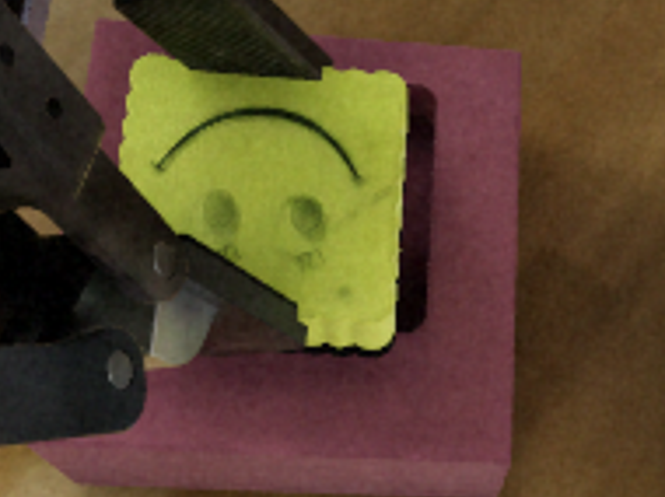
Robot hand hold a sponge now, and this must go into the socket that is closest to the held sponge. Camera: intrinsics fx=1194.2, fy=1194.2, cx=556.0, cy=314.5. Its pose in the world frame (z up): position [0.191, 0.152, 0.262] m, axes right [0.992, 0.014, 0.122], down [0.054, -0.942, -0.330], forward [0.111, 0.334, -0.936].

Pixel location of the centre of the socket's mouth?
(293,196)
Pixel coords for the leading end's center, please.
(271,231)
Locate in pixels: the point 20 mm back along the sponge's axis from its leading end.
(260,188)
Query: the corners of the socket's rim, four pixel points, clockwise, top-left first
(167,65), (438,85), (425,335), (132,319)
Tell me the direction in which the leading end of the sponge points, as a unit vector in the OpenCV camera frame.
[-0.12, 0.32, 0.94]
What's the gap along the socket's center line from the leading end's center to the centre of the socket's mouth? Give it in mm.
4.5 mm
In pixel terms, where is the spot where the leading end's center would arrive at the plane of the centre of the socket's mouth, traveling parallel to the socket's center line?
(273,239)
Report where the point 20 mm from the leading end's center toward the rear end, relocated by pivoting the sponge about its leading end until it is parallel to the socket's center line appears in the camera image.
(260,187)
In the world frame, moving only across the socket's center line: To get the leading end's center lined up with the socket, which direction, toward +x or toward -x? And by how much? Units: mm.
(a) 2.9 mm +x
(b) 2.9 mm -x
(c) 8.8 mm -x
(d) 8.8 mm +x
a
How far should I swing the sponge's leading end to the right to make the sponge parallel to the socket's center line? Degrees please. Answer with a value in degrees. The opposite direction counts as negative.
0
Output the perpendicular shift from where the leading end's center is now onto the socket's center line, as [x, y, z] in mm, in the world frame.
[2.9, 9.7, 0.0]
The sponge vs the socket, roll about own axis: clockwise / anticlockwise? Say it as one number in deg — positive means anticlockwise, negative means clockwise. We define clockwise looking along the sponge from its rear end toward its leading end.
0
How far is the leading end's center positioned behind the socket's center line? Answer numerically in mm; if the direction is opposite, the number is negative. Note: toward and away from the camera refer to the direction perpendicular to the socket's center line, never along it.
-8.4
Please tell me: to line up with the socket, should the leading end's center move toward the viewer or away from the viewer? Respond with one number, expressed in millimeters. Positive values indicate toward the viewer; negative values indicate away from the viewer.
-8.4
